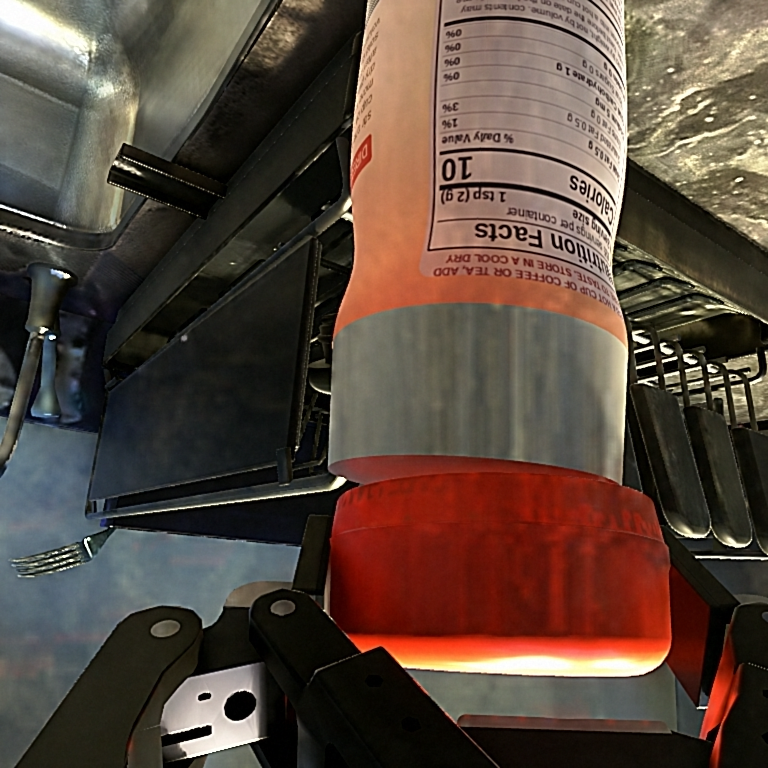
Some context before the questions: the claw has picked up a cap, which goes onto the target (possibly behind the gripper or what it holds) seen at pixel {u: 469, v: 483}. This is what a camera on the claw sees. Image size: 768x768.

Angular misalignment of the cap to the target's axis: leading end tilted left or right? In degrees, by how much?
3 degrees left
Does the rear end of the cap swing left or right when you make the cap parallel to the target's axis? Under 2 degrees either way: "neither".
Left
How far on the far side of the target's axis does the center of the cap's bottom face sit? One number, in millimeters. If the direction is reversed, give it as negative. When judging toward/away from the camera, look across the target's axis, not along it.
4.4
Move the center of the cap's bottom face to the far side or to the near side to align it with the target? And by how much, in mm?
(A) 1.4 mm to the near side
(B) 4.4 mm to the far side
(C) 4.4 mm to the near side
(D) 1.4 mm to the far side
C
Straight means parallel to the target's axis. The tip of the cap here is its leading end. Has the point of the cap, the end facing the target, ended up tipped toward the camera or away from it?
Away from it
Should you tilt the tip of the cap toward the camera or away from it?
toward
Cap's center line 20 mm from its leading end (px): (491, 597)
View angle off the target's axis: 82 degrees
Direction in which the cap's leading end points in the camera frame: [0.04, -0.93, 0.36]
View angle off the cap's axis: 79 degrees
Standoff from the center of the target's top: 4.9 mm
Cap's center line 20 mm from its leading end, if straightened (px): (486, 596)
